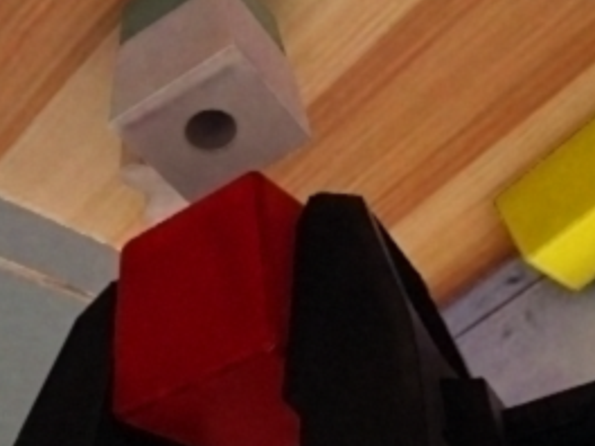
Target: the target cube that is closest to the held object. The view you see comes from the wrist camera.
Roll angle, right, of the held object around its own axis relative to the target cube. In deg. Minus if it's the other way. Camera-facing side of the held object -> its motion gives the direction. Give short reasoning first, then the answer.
Across its leading end, its midline runs from (181, 278) to (315, 206)
Matched to the target cube, that would run from (176, 274) to (320, 211)
So it's rolled about 6° left
So: -6
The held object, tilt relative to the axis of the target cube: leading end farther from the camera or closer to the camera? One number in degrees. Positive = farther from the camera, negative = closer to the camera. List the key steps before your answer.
Leading end at (245, 244)
20 mm back along its center line: (254, 357)
If it were straight, that would be at (259, 344)
The difference has a component of 12.8 px farther from the camera
At about 4.19 px/mm, that's 12.8 / 4.19 = 3.1 mm
Its tail end leans asin(3.1 / 20) = 9° that way, so its leading end points closer to the camera
So: -9
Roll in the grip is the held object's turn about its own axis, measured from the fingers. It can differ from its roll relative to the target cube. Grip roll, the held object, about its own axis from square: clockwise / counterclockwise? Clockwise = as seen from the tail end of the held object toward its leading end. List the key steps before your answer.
Across its leading end, its midline runs from (181, 278) to (315, 206)
Square in the fingers, that would run from (176, 274) to (320, 211)
So it's rolled about 6° counterclockwise
So: Counterclockwise
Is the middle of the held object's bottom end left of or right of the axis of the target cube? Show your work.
Leading end at (245, 244), target cube at (213, 134)
Gap along the axis ≈ 29.2 mm
Pushed straight on, it lands at (230, 136)
Its miss has a component of 16.6 px right
Scale that way ≈ 5.04 px/mm
Offset = 16.6 / 5.04 = 3.3 mm
So: Right
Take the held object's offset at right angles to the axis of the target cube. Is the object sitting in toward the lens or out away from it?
out
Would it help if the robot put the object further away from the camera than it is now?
No
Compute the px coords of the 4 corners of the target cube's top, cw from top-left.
(104, 126), (234, 43), (316, 141), (195, 212)
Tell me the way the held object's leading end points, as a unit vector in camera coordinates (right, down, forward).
[-0.09, -0.69, 0.72]
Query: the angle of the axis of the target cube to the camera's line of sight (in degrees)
38°
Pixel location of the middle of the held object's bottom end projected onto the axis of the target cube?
(225, 242)
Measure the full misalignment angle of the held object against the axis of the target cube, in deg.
9°
